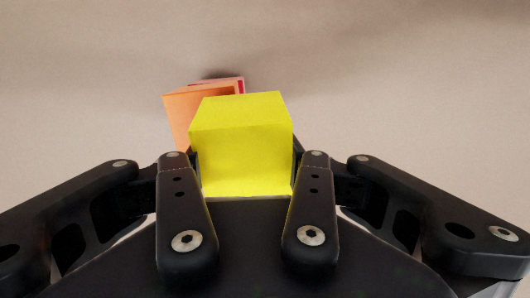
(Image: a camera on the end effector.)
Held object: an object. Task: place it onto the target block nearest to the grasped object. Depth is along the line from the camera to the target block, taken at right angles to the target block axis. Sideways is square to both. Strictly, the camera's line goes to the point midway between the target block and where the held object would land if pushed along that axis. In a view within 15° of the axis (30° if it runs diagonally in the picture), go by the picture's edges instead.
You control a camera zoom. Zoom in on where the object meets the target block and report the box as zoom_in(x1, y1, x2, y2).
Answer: zoom_in(110, 30, 370, 290)
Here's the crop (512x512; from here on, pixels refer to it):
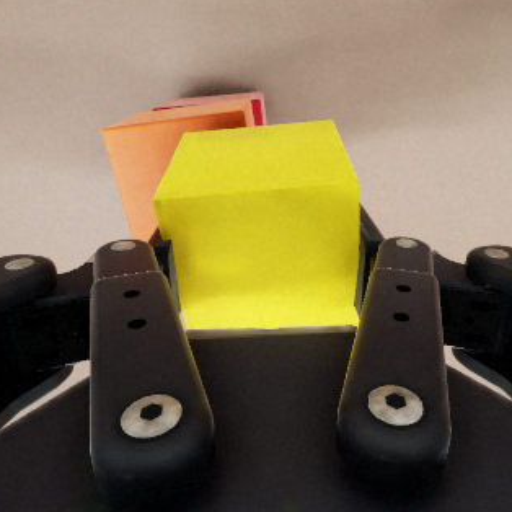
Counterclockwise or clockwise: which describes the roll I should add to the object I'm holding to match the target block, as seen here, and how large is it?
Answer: Counterclockwise, 3°.
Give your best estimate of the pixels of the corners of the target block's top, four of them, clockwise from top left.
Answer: (98, 128), (244, 108), (266, 242), (137, 260)
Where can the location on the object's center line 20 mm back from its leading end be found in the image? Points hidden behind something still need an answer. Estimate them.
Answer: (267, 220)
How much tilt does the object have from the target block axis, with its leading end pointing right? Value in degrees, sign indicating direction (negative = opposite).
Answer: -4
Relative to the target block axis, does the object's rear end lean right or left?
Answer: Right
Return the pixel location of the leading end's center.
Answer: (266, 193)
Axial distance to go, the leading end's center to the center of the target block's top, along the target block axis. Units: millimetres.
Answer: 6 mm
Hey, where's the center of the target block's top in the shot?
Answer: (187, 188)
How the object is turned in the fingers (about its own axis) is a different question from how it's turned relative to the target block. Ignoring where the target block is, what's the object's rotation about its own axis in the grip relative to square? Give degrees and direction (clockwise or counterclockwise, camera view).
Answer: 6° counterclockwise
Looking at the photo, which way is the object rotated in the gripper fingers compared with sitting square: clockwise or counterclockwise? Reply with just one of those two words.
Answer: counterclockwise
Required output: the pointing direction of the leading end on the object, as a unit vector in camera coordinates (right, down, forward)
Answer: [-0.07, -0.52, 0.85]
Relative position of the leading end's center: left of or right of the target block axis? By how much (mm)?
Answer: 27 mm right
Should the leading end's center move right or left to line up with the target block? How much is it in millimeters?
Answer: 27 mm left
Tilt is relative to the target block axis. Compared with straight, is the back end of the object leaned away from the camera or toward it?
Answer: Away from the camera
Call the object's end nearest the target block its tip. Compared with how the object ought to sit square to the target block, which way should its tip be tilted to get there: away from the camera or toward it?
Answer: Away from the camera
